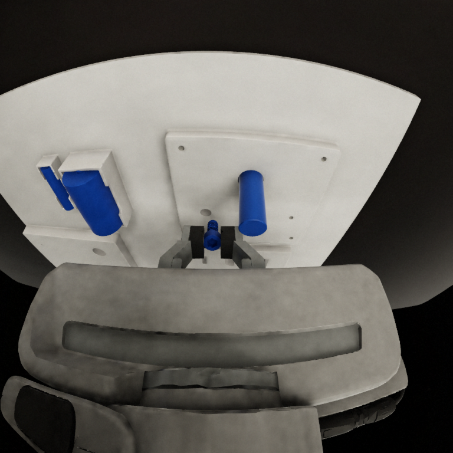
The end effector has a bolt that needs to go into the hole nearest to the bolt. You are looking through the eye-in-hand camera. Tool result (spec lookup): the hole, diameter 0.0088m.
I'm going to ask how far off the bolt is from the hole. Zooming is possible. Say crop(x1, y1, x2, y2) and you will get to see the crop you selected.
crop(150, 180, 250, 280)
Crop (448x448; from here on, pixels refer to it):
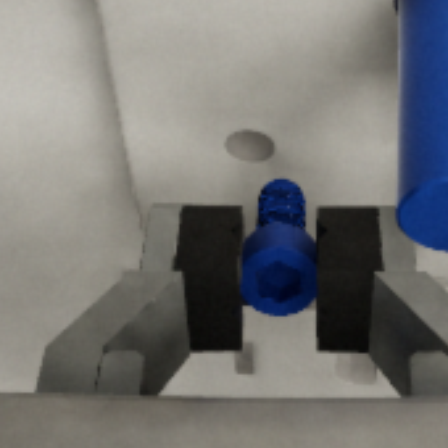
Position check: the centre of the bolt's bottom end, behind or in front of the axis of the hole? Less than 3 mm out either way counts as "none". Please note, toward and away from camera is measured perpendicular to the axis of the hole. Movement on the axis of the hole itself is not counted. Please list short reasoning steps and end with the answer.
Leading end at [281, 199], hole at [249, 147]
Gap along the axis ≈ 7.9 mm
Pushed straight in, it lands at [285, 164]
Its miss has a component of 13.4 px away from the viewer
Scale that way ≈ 3.5 px/mm
Offset = 13.4 / 3.5 = 3.8 mm
So: behind
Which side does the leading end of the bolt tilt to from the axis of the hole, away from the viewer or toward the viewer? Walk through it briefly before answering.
If it were straight, the bolt would be seen about 53° from end-on
It's seen about 27° from end-on
Its back end leans 53 - 27 = 26° toward the viewer, so its leading end points away from the viewer
So: away
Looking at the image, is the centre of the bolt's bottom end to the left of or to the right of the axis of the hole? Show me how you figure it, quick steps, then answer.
Leading end at [281, 199], hole at [249, 147]
Gap along the axis ≈ 7.9 mm
Pushed straight in, it lands at [285, 164]
Its miss has a component of 37.1 px to the right
Scale that way ≈ 5.55 px/mm
Offset = 37.1 / 5.55 = 6.7 mm
So: right
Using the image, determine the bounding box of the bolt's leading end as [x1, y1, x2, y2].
[258, 178, 305, 220]
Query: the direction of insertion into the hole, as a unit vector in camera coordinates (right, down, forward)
[0.04, -0.80, 0.60]
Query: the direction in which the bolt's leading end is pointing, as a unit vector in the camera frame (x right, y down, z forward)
[-0.04, -0.47, 0.88]
